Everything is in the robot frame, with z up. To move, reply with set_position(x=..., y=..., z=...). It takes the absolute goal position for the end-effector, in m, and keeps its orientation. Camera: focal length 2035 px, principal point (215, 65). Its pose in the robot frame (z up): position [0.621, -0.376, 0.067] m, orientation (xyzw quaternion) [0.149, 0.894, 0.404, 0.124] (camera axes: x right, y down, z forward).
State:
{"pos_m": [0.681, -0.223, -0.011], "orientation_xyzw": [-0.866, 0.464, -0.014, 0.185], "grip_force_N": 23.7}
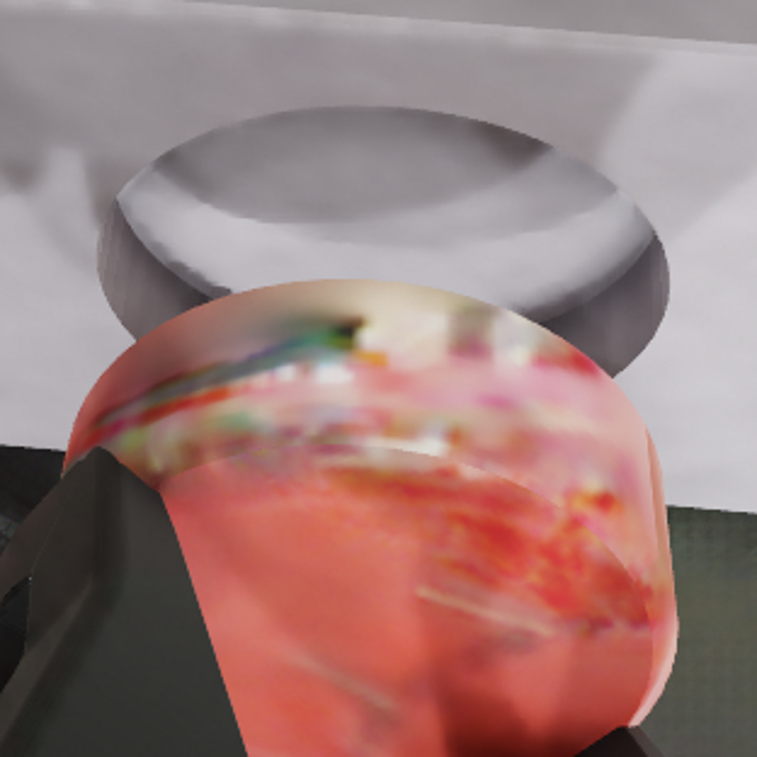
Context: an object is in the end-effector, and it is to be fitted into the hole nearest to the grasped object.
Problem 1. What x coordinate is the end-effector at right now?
0.681

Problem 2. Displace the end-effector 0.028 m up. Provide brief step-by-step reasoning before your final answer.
Now at [0.681, -0.223, -0.011]
Move by [0.000, 0.000, 0.028]
x: 0.681 + 0.000 = 0.681
y: -0.223 + 0.000 = -0.223
z: -0.011 + 0.028 = 0.017
Answer: set_position(x=0.681, y=-0.223, z=0.017)
